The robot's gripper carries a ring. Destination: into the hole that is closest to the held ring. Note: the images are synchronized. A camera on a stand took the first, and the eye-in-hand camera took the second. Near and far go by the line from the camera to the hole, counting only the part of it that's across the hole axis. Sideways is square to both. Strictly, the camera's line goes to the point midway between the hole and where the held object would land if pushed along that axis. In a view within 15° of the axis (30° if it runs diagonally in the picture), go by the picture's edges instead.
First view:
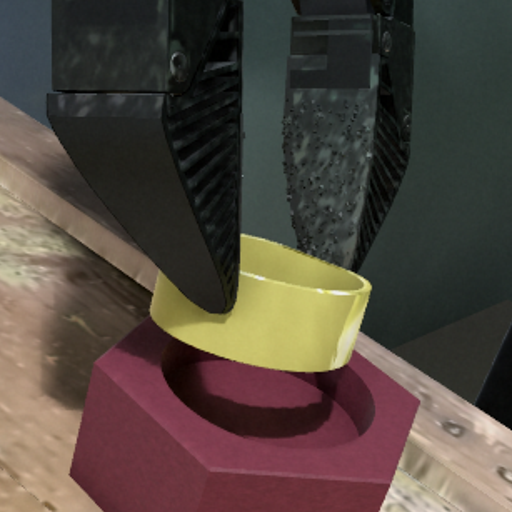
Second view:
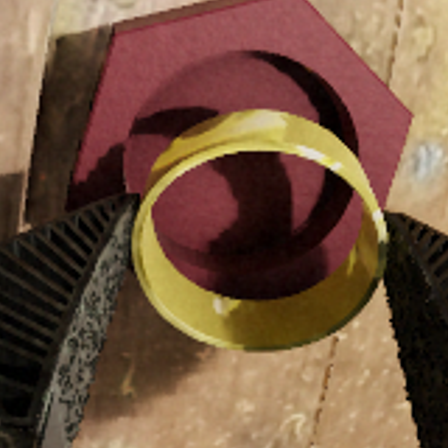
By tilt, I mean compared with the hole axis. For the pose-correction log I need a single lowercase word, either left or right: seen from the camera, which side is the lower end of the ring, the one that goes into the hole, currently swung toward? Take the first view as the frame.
right

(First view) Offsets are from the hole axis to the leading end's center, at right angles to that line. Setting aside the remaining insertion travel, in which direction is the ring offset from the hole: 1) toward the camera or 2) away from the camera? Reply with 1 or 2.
2

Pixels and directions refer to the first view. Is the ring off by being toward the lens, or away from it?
Away from the lens, 2.5 mm.

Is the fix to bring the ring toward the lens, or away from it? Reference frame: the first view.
Toward the lens, 2.5 mm.

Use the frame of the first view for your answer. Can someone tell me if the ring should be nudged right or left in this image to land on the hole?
It should be nudged right.

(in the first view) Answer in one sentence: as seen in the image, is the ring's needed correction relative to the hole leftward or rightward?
Its needed correction is rightward.

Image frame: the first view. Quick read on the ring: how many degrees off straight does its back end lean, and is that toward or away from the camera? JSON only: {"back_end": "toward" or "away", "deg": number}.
{"back_end": "away", "deg": 12}

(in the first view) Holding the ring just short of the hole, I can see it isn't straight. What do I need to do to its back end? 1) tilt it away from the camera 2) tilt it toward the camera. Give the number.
2
